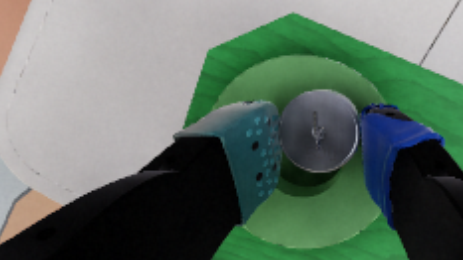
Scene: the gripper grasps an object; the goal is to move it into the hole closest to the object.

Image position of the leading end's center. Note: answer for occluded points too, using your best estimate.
(323,126)

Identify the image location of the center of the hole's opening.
(301,156)

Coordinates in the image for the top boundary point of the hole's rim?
(300,114)

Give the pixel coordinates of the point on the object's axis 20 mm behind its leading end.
(316,135)

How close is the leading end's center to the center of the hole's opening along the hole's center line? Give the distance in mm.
Hard to tell at this size: roughly 0 to 6 mm. A closer look would settle it.

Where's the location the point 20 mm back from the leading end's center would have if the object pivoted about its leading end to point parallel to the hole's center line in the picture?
(317,137)

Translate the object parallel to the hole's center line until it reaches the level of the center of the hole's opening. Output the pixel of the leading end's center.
(324,125)

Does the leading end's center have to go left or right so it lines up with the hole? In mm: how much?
Left, 7.9 mm

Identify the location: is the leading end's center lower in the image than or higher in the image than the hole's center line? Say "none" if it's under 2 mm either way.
Higher

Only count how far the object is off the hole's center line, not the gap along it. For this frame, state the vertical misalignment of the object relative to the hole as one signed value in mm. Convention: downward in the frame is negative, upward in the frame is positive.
+10.7 mm

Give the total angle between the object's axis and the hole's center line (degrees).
2°
